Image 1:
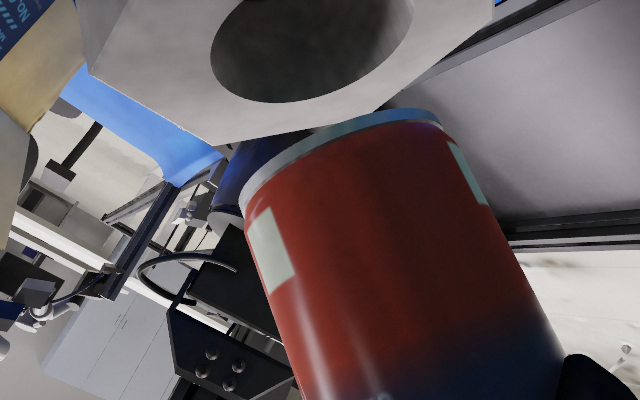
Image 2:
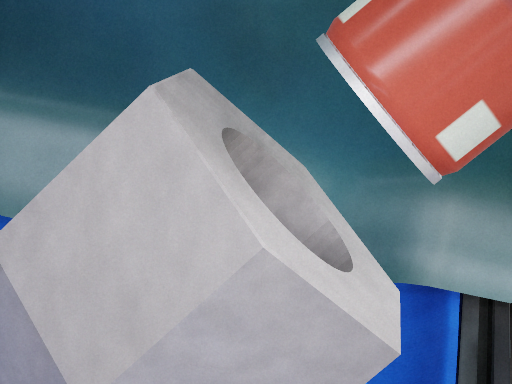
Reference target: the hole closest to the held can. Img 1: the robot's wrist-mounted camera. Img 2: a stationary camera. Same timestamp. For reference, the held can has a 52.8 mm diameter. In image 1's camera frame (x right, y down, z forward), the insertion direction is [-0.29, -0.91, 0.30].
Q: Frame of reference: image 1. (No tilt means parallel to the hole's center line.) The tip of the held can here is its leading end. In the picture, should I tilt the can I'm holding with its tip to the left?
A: No
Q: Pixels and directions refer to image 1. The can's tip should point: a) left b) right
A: b
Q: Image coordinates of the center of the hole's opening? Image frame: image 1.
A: (314, 44)
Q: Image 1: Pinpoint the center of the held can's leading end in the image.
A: (340, 170)
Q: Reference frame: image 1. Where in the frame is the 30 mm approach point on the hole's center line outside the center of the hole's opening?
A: (349, 147)
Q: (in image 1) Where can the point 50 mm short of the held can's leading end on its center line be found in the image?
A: (430, 378)
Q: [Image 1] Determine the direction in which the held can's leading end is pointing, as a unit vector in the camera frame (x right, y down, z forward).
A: [-0.36, -0.88, 0.30]
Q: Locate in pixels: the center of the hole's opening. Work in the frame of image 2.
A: (288, 198)
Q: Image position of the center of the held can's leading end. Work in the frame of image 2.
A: (375, 111)
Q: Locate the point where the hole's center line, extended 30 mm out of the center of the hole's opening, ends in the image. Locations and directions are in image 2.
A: (367, 127)
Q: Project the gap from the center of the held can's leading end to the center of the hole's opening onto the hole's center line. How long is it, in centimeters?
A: 3.5 cm
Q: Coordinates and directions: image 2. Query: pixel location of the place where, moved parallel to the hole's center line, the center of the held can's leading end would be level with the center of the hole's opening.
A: (282, 195)
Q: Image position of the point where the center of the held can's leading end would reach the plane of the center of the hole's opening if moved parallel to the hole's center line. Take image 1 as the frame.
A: (300, 51)
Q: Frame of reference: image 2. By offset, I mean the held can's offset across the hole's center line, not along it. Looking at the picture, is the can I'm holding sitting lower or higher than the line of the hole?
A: higher
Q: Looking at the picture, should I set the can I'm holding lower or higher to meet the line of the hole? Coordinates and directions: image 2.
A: lower
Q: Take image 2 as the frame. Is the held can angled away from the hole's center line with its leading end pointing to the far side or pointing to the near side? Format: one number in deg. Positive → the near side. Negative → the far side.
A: 4
